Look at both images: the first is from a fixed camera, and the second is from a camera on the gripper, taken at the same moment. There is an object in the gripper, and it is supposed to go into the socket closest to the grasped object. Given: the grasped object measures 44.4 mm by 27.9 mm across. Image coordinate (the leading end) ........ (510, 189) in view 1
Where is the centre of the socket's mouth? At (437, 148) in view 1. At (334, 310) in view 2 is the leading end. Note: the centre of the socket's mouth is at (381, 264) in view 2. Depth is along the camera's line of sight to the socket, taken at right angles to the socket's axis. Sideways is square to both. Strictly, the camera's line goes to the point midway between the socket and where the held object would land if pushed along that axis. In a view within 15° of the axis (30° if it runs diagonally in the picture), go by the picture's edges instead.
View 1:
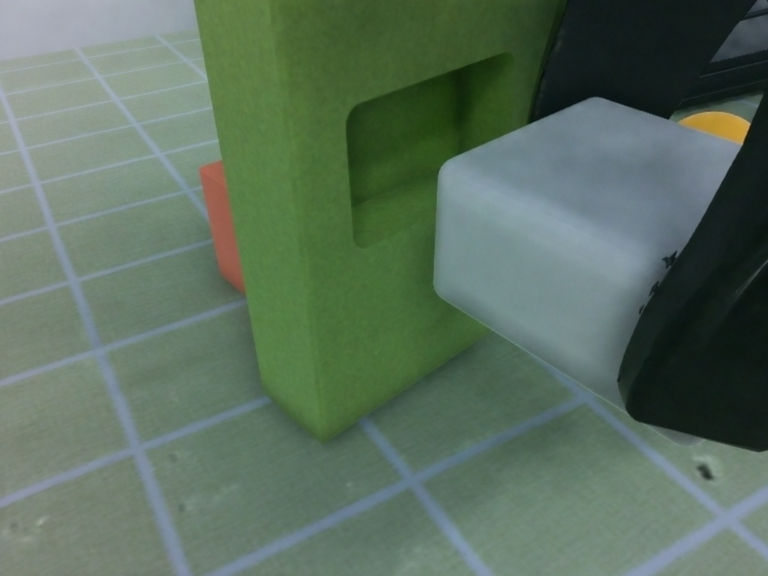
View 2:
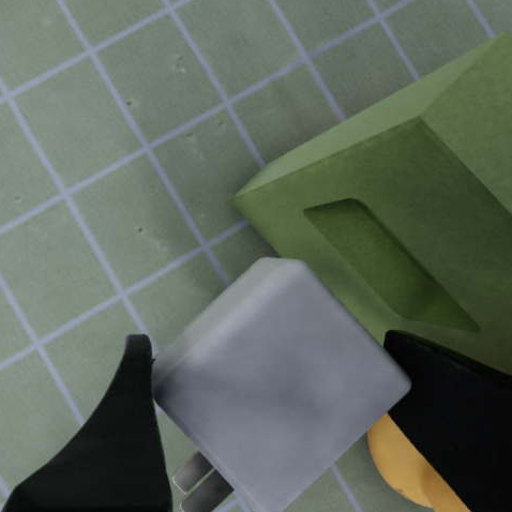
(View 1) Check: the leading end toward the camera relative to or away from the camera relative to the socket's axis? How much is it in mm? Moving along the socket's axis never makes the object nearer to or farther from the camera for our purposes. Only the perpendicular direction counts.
Away, 3.4 mm
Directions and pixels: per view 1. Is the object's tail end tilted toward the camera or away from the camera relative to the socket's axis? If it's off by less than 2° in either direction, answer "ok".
ok
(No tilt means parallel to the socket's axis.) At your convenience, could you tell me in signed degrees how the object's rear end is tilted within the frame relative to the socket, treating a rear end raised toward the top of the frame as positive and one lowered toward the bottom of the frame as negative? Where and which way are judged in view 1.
-2°
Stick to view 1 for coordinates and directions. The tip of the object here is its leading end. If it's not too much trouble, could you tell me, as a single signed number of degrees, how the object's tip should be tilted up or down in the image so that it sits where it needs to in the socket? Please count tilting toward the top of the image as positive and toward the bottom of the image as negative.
-2°
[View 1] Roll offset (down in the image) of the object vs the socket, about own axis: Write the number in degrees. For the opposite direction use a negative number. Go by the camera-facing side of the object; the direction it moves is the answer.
0
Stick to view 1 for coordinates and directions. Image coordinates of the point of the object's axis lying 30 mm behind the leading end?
(652, 255)
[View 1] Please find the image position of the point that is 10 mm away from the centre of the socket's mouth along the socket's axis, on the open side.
(475, 163)
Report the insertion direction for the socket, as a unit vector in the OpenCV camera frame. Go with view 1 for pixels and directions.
[-0.67, -0.40, 0.62]
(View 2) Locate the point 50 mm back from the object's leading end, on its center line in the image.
(204, 432)
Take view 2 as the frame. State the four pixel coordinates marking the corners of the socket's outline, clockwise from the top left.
(299, 209), (357, 195), (488, 335), (400, 318)
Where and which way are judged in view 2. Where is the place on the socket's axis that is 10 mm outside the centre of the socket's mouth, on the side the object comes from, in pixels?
(356, 289)
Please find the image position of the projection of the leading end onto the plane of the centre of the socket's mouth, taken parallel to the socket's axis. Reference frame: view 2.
(376, 268)
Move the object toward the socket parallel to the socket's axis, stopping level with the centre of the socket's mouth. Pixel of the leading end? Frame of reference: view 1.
(443, 162)
